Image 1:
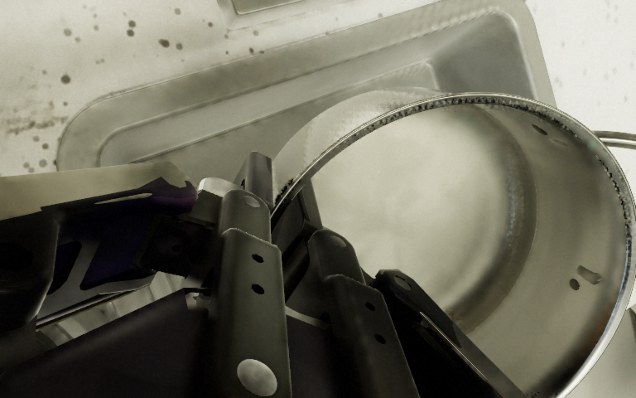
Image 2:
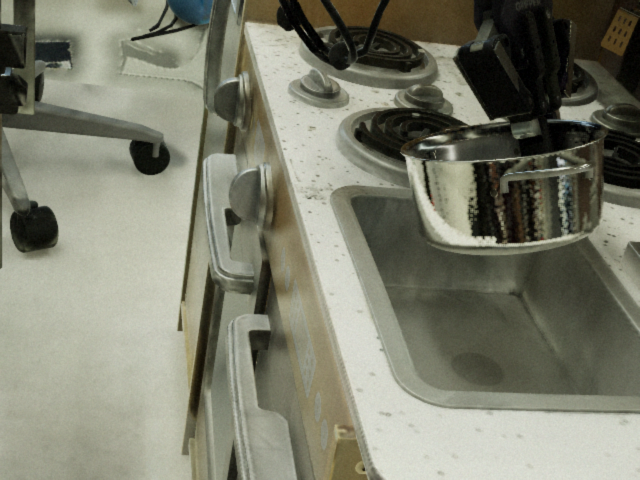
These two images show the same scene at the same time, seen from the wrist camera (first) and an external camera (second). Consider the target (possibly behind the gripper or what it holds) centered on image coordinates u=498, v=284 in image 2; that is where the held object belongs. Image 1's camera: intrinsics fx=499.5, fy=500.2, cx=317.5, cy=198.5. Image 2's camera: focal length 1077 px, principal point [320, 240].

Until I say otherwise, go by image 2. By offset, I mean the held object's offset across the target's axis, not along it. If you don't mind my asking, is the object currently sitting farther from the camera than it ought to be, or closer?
farther
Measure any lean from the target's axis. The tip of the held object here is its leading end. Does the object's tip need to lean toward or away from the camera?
It needs to lean away from the camera.
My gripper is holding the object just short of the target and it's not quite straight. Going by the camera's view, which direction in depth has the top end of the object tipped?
Away from the camera
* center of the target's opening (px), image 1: [388, 220]
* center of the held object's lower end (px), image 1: [387, 225]
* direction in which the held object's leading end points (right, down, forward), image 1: [-0.19, -0.34, 0.92]
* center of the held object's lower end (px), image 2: [509, 233]
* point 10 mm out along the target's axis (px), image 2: [501, 271]
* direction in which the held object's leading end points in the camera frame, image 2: [0.12, 0.96, 0.25]
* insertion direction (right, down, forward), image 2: [-0.16, 0.86, 0.48]
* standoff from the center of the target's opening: 28.8 mm
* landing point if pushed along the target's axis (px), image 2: [499, 271]
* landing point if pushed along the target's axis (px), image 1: [356, 221]
